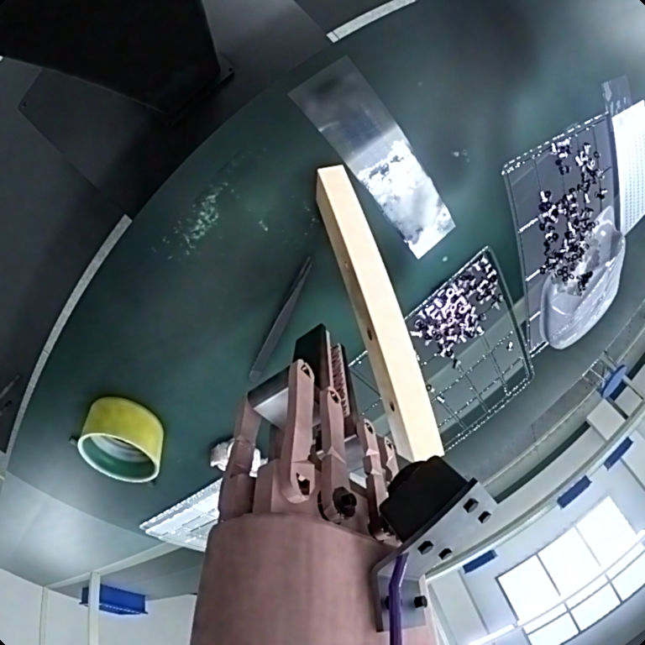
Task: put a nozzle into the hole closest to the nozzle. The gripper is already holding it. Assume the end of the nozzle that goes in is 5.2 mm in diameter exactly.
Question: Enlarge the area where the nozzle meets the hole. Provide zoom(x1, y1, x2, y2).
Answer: zoom(310, 290, 410, 390)
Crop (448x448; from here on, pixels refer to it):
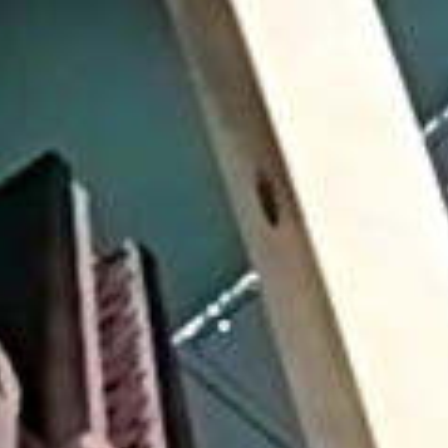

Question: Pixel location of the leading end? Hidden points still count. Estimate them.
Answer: [90, 249]

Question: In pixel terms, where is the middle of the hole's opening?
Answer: [266, 195]

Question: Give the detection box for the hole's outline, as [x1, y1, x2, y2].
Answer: [253, 161, 278, 229]

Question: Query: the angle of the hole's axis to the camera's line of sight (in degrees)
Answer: 76

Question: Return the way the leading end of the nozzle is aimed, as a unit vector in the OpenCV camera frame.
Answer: [0.94, -0.33, 0.03]

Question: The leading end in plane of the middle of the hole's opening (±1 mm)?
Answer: No

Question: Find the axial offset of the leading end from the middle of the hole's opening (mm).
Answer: 23.7

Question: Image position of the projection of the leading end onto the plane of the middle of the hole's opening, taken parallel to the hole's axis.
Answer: [255, 201]

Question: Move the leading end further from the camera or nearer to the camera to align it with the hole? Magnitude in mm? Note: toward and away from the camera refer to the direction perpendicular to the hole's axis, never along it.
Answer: 6.8 mm nearer

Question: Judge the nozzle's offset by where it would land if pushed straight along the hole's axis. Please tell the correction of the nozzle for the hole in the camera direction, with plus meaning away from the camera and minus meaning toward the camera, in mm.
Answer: -6.8 mm

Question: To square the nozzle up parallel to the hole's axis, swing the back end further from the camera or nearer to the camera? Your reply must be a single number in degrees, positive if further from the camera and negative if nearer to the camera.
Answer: -5

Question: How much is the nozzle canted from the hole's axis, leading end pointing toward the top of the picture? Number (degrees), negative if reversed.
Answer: 4
